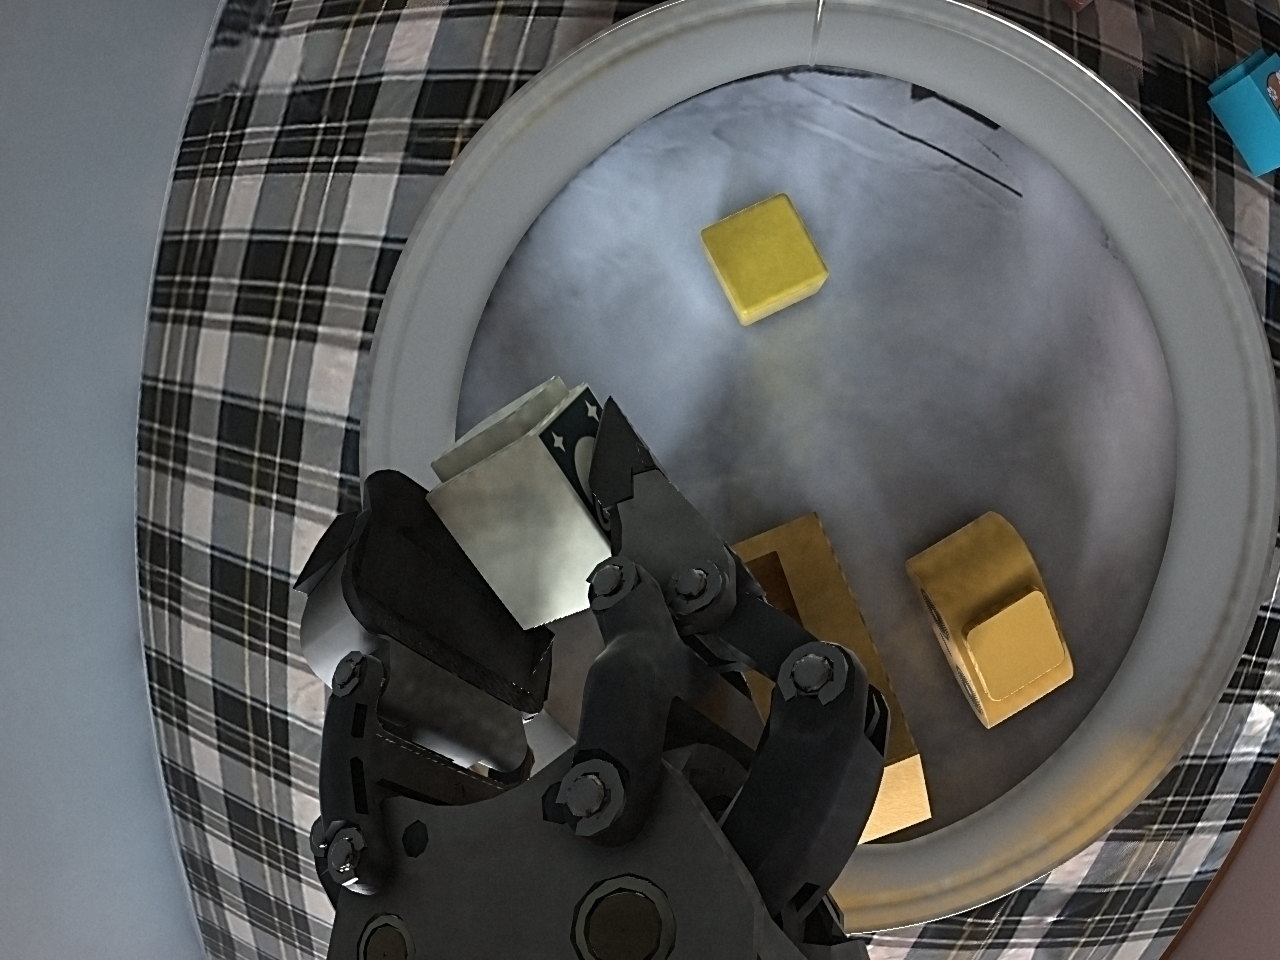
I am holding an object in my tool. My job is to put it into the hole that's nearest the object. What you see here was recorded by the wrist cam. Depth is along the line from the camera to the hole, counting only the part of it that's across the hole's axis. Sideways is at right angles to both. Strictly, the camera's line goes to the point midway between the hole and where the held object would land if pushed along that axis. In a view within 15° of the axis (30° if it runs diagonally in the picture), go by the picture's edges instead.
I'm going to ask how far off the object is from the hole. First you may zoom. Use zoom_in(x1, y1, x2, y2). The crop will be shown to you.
zoom_in(390, 250, 970, 830)
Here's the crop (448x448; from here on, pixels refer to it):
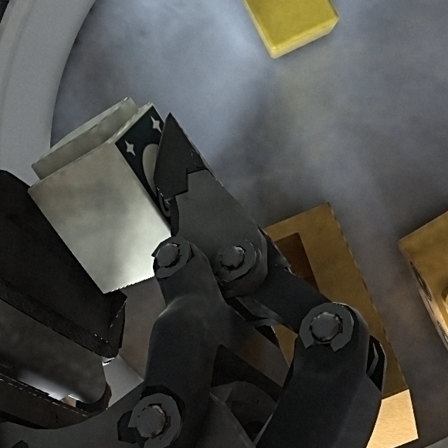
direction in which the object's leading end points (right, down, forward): [0.52, 0.81, 0.26]
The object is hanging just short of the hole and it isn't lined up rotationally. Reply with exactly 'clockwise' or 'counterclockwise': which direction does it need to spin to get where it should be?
counterclockwise
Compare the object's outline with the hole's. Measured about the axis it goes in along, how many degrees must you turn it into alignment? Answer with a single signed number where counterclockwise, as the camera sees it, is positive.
+12 degrees
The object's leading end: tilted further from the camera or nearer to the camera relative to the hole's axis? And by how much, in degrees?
nearer, 19°
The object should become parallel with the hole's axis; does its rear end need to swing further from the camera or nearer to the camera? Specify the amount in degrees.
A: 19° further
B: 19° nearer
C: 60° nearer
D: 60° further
B
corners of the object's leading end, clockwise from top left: [138, 237], [217, 203], [192, 262], [103, 294]
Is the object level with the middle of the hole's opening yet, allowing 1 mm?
no
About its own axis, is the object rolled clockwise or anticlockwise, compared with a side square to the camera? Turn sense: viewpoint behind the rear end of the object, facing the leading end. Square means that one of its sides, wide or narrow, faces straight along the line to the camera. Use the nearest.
clockwise
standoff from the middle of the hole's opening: 32.3 mm
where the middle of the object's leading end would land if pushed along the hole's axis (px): [206, 308]
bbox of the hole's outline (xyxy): [210, 231, 324, 342]
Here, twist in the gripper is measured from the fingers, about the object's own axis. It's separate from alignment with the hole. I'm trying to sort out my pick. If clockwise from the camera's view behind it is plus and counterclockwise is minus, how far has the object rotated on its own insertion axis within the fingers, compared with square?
10°
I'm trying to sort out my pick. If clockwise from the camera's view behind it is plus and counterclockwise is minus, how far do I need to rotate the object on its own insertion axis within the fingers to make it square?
-10°
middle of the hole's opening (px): [263, 284]
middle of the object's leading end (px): [162, 247]
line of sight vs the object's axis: 70°
